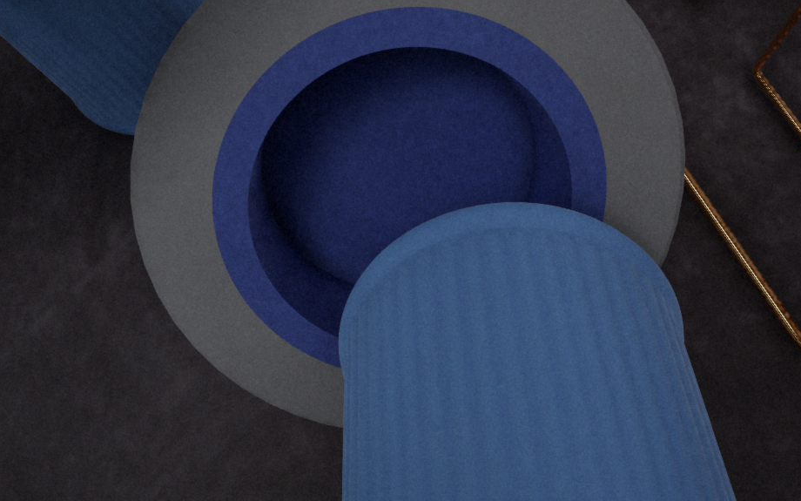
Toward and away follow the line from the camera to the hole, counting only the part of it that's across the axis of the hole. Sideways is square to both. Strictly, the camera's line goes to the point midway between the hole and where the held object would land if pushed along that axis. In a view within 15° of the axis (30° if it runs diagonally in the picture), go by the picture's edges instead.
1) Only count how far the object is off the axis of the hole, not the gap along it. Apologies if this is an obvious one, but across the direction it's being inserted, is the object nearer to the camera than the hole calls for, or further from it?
further
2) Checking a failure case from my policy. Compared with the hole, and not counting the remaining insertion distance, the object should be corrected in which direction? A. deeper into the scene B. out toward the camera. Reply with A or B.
B
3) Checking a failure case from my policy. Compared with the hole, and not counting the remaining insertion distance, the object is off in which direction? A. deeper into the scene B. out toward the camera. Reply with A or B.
A
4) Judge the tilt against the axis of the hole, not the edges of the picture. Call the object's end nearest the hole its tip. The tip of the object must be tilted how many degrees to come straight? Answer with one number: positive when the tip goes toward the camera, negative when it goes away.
-1.6°
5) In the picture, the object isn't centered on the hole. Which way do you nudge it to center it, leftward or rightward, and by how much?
Leftward, 9.9 mm
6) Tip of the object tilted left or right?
Right
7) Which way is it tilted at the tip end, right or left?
right
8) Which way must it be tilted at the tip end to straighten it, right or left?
left
